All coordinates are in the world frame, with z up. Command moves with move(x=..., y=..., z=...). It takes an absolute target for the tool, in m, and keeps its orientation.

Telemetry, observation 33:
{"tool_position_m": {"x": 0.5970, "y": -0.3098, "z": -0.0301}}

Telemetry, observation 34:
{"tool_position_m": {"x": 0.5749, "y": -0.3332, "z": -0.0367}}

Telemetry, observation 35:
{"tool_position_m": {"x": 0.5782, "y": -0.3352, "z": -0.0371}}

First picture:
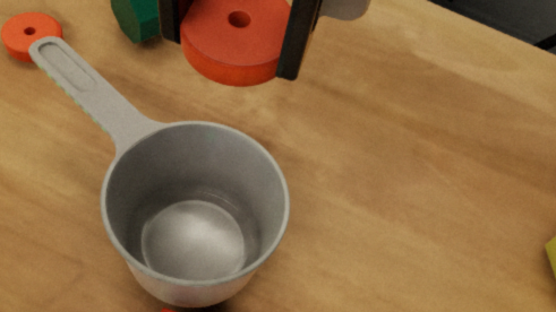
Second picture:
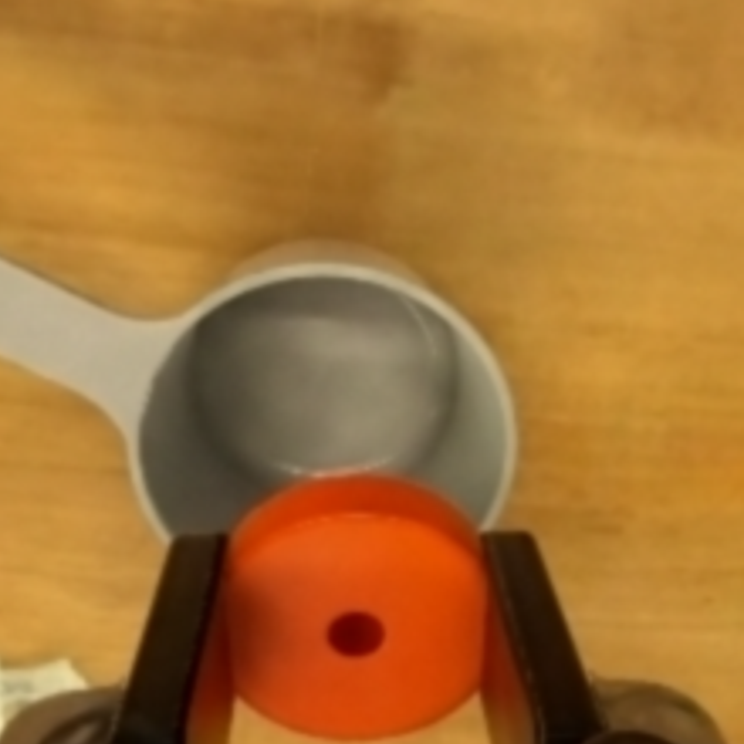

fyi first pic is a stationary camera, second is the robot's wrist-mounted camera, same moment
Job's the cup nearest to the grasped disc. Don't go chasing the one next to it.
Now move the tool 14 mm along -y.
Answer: move(x=0.5782, y=-0.3492, z=-0.0371)
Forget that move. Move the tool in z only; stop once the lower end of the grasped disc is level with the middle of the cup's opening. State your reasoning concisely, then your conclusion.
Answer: Now at {"x": 0.5782, "y": -0.3352, "z": -0.0371}
Move by {"x": 0.0000, "y": 0.0000, "z": -0.0792}
x: 0.5782 + 0.0000 = 0.5782
y: -0.3352 + 0.0000 = -0.3352
z: -0.0371 - 0.0792 = -0.1163
Final answer: move(x=0.5782, y=-0.3352, z=-0.1163)
